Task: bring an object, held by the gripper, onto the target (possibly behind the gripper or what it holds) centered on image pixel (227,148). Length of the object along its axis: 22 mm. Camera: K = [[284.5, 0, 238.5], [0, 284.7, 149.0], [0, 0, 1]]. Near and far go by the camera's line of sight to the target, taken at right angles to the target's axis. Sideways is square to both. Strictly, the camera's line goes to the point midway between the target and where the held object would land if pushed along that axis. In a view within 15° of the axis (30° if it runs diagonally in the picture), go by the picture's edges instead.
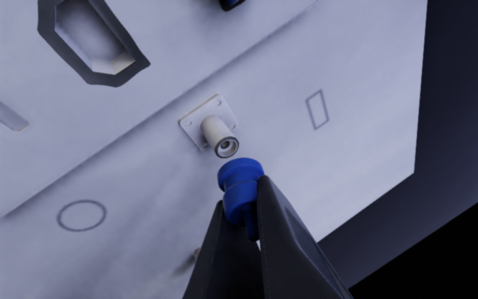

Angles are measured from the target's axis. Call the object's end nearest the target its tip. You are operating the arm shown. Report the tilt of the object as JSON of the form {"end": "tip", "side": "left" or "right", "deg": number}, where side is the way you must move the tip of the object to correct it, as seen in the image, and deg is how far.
{"end": "tip", "side": "left", "deg": 16}

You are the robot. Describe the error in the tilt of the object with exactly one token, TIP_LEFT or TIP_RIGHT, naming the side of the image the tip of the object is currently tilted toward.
TIP_RIGHT

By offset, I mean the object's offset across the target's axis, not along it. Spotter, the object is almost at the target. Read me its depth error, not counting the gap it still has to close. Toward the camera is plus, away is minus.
-1.8 mm

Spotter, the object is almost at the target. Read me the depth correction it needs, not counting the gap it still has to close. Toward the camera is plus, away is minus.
+1.8 mm

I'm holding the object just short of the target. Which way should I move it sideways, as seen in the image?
Right.
